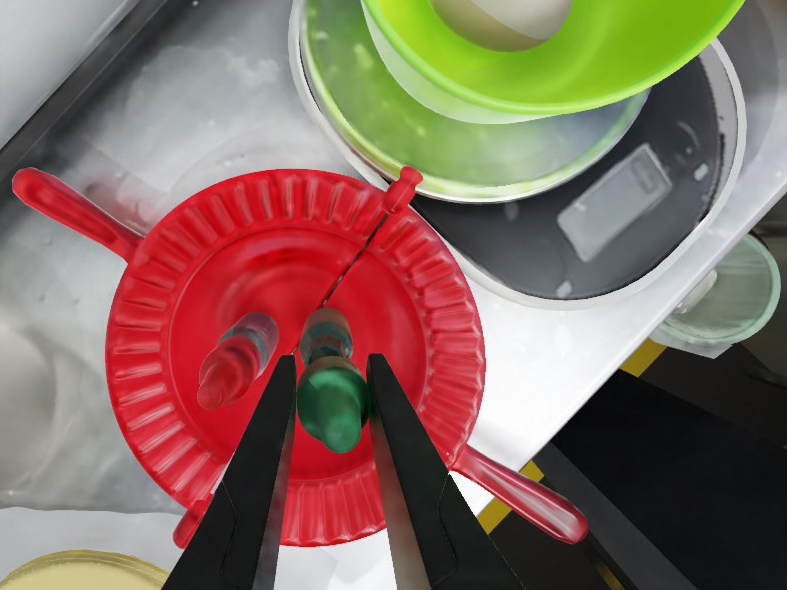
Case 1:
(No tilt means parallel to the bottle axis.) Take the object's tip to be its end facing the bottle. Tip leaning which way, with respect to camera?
Away from the camera.

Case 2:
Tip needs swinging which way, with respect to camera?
Toward the camera.

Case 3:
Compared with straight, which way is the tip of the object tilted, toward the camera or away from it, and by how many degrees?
Away from the camera, 5°

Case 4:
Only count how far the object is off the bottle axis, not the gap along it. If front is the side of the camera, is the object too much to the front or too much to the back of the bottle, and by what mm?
Too much to the front, 2.8 mm.

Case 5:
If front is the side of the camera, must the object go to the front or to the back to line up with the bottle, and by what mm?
To the back, 2.8 mm.

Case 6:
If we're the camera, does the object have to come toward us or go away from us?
away from us

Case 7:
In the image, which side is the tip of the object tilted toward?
Left

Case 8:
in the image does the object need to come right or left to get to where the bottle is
left

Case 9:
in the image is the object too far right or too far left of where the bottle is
too far right

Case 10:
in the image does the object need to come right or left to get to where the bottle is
left
